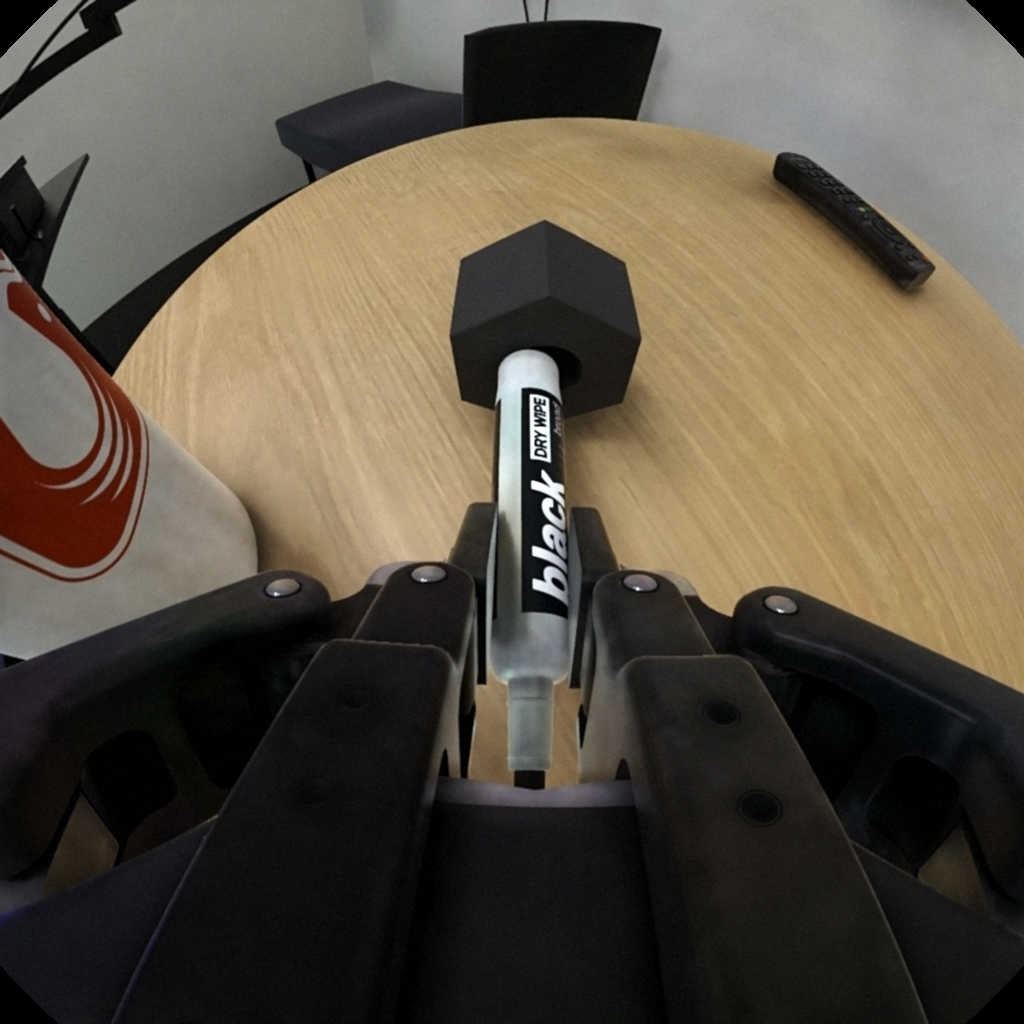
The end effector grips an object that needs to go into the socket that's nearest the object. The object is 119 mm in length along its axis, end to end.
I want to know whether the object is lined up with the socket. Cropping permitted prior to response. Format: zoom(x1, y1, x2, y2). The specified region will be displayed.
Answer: zoom(430, 280, 800, 650)
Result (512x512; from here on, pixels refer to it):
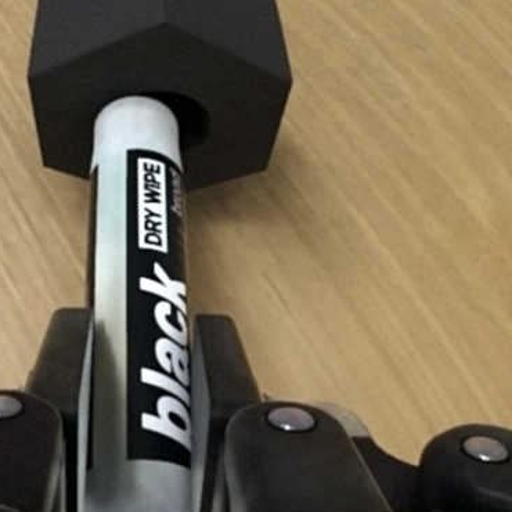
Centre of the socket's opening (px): (158, 126)
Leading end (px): (136, 128)
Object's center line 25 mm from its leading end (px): (136, 206)
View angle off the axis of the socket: 50 degrees
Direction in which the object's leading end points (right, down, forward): [0.02, -0.82, 0.57]
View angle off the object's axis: 39 degrees
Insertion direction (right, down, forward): [0.02, -0.92, 0.39]
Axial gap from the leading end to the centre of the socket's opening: 2.0 mm
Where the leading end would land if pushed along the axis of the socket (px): (136, 121)
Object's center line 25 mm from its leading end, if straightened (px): (135, 222)
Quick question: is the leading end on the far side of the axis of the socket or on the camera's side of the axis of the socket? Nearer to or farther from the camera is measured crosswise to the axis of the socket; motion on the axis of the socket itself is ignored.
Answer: Camera's side
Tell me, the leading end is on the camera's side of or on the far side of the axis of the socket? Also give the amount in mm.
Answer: 1.9 mm to the camera's side
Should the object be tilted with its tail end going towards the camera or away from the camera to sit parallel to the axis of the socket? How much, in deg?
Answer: 12 degrees away
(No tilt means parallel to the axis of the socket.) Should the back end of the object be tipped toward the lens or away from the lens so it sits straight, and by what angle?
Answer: Away from the lens, 12°
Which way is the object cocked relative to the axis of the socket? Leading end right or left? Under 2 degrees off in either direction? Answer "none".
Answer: none
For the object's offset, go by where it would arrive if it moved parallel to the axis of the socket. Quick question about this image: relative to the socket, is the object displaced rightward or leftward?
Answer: It's displaced leftward.
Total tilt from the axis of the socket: 12 degrees
